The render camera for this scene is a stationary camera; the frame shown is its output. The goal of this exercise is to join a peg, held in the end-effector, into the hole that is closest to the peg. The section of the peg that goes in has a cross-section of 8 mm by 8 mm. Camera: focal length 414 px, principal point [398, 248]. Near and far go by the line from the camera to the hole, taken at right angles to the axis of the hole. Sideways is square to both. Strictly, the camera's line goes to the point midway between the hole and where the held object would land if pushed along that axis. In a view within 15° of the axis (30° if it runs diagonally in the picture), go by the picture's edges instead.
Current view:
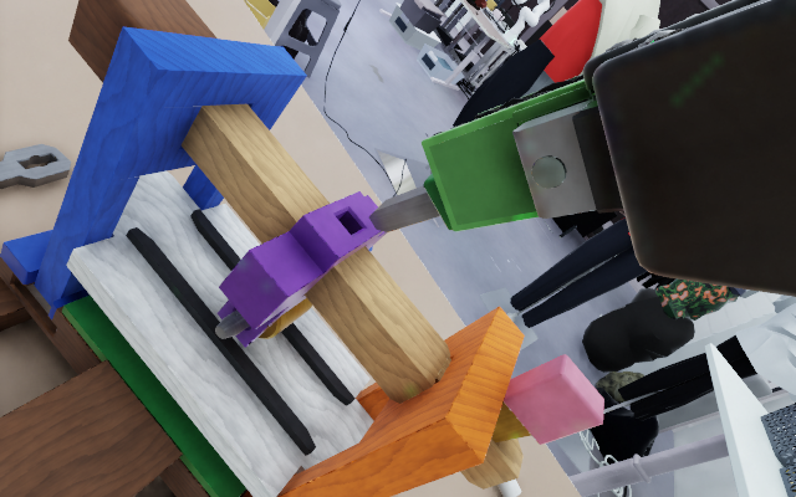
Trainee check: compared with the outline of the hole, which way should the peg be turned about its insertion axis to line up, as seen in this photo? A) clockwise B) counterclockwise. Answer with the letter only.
A
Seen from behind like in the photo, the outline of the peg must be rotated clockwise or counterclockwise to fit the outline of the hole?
clockwise
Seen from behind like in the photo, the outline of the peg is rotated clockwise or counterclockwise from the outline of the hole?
counterclockwise
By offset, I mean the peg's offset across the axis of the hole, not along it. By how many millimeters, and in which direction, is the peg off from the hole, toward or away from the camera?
6.1 mm toward the camera
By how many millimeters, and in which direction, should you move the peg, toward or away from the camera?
6.1 mm away from the camera
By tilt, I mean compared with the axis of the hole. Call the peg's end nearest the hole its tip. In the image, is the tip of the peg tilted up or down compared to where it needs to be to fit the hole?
up
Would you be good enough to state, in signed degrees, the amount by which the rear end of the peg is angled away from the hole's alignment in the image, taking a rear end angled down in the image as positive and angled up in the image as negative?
+17°
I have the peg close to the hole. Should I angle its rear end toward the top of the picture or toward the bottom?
Top
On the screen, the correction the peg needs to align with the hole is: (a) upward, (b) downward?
(a) upward
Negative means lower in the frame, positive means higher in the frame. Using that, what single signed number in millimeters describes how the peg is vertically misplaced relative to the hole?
-5.6 mm
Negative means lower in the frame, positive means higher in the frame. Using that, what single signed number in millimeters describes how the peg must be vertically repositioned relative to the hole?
+5.6 mm
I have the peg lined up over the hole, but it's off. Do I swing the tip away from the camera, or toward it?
Toward the camera.
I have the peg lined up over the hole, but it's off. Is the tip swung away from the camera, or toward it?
Away from the camera.
